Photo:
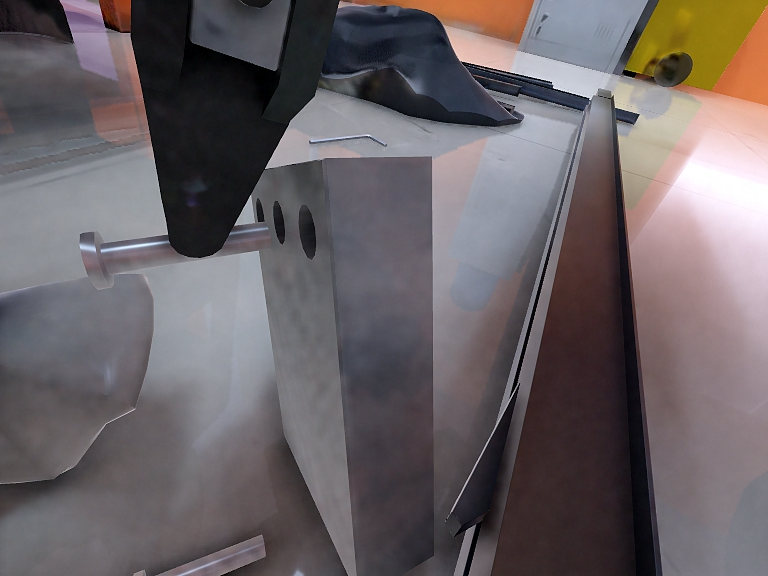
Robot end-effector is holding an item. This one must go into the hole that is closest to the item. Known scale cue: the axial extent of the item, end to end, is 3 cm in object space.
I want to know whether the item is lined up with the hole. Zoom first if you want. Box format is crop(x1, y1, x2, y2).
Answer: crop(100, 110, 360, 370)
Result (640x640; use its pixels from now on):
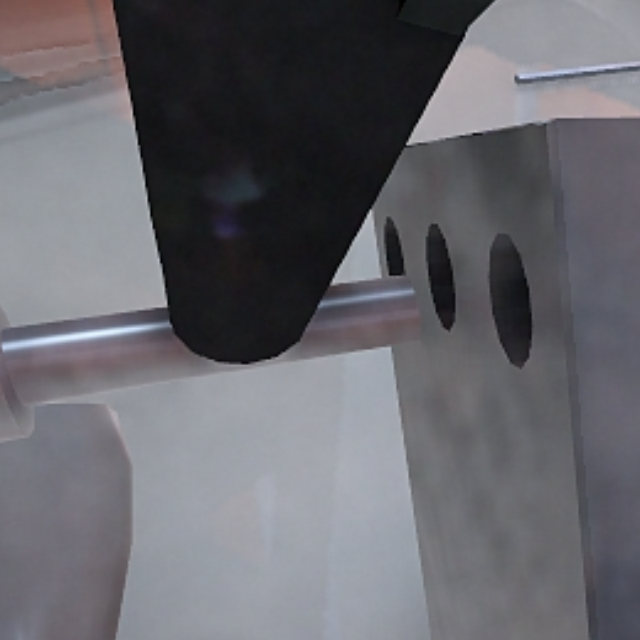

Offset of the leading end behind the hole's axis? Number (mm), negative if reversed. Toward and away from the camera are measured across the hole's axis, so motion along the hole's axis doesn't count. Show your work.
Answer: Leading end at [412, 308], hole at [440, 277]
Gap along the axis ≈ 4.2 mm
Pushed straight in, it lands at [462, 302]
Its miss has a component of 18.4 px toward the viewer
Scale that way ≈ 2.71 px/mm
Offset = 18.4 / 2.71 = 6.8 mm
Answer: -6.8

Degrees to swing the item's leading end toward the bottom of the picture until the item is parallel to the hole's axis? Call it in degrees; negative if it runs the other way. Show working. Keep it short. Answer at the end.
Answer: Leading end at [412, 308]
20 mm back along its center line: [140, 348]
If it were straight, that would be at [137, 337]
The difference has a component of 11.8 px toward the bottom of the picture
At about 13.76 px/mm, that's 11.8 / 13.76 = 0.9 mm
Its tail end leans asin(0.9 / 20) = 3° that way, so its leading end points toward the top of the picture
Answer: +3
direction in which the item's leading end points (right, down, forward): [0.88, -0.21, 0.42]
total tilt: 3°
